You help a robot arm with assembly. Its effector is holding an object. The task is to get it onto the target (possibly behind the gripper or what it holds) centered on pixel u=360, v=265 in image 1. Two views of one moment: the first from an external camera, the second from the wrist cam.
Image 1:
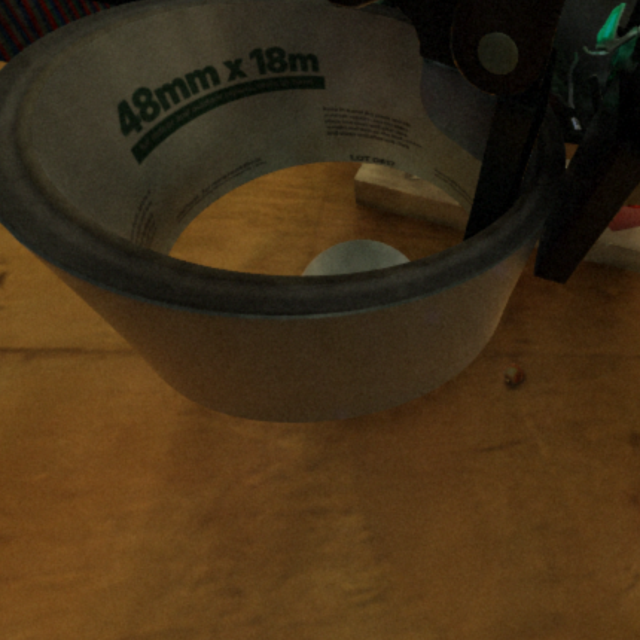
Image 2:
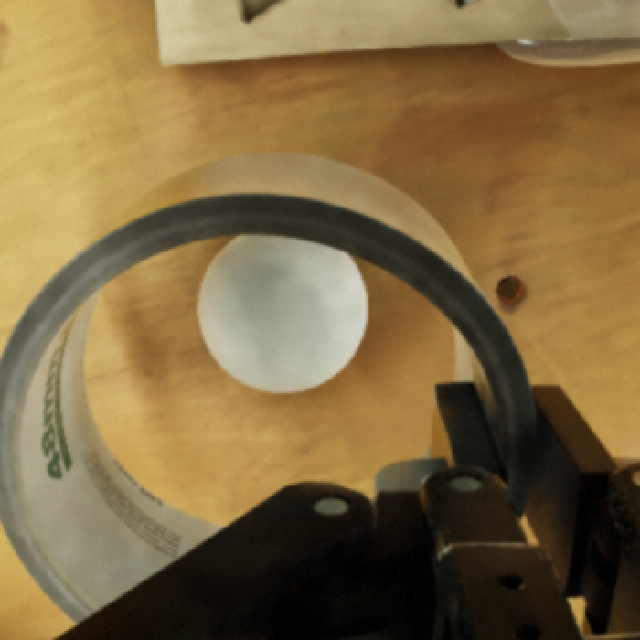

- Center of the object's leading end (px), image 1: (344, 253)
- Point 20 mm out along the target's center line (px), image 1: (357, 220)
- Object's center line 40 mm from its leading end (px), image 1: (331, 133)
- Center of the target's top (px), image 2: (278, 333)
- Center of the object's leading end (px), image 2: (265, 365)
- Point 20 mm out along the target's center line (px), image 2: (274, 364)
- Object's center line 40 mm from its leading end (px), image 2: (252, 446)
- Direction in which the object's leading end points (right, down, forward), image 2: [0.01, -0.29, 0.96]
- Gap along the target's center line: 9 mm
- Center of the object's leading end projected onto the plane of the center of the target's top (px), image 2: (268, 351)
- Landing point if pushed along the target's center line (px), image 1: (346, 273)

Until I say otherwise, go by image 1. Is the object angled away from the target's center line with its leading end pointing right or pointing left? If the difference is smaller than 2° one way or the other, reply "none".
none

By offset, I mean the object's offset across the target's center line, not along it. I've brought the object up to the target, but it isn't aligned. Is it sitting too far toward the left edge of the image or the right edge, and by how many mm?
The left edge, 4 mm

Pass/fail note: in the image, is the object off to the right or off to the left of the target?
Off to the left

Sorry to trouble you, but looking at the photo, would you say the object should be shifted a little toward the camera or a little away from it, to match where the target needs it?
away

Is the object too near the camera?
Yes

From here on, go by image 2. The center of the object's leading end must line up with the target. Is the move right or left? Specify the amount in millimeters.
Right, 2 mm
